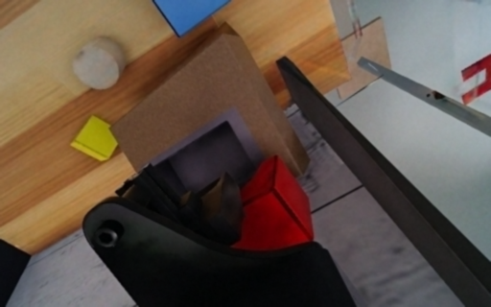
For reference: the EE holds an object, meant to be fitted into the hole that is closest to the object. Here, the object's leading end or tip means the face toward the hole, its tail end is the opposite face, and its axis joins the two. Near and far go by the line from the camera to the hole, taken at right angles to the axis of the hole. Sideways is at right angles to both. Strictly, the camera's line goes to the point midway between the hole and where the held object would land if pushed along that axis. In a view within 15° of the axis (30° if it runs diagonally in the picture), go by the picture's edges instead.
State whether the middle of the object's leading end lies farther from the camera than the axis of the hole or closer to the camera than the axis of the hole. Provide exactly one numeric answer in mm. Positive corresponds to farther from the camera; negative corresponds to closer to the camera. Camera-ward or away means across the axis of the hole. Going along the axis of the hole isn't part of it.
-17.3
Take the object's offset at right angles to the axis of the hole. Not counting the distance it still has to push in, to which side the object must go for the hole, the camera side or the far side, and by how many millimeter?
To the far side, 17.3 mm.
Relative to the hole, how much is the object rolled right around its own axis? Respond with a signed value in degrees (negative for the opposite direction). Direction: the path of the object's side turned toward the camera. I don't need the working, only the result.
-2
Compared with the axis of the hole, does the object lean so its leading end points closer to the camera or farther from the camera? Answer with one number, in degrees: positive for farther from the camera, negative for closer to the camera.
5
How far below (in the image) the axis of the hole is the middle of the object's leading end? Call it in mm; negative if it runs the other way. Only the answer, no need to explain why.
29.8
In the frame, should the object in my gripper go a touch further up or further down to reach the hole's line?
up
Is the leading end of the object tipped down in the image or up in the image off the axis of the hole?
Up
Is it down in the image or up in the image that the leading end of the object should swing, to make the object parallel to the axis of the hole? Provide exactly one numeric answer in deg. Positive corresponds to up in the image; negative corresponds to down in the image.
-14
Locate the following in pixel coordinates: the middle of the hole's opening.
[200, 170]
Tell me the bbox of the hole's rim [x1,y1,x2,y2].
[150, 119, 259, 212]
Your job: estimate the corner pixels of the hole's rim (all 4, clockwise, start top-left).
[150, 167], [227, 119], [259, 174], [178, 212]
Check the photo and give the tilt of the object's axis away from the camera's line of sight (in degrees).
36 degrees
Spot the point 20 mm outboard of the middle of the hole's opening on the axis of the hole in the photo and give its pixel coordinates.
[181, 184]
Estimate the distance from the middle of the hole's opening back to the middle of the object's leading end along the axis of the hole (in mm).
14.7 mm
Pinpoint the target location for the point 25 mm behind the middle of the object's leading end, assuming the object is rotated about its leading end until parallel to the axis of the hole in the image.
[222, 230]
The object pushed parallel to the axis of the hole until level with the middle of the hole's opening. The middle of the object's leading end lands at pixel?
[253, 191]
